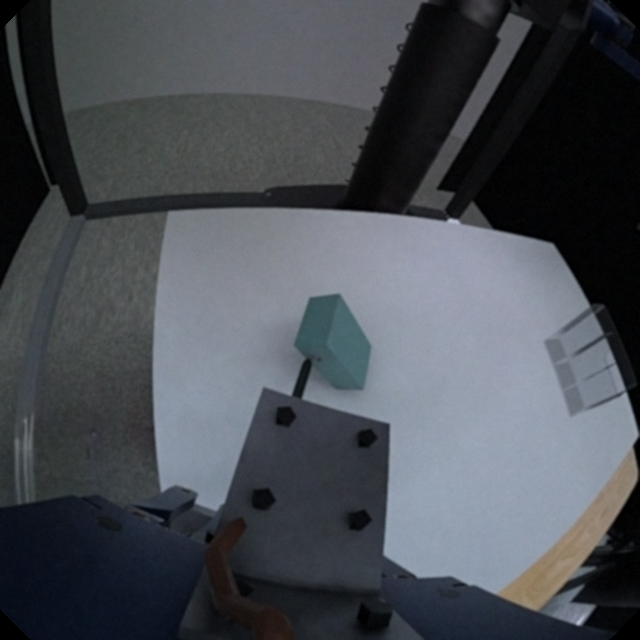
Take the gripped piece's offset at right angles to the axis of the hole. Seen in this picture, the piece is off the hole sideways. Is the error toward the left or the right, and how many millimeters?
Toward the left, 4 mm

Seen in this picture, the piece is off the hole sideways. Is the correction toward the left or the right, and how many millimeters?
Toward the right, 4 mm

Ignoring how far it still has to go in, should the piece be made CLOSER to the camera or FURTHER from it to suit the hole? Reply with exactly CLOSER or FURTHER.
CLOSER

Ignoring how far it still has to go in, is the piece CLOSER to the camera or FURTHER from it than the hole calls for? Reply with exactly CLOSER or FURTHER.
FURTHER

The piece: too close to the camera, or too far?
Too far

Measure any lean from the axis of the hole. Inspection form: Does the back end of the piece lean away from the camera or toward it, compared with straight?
The back end leans 9° toward the camera.

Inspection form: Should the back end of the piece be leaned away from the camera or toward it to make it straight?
The back end should be leaned 9° away from the camera.

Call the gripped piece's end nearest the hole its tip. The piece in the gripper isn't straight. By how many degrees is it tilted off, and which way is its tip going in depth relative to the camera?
9°, tip away from the camera
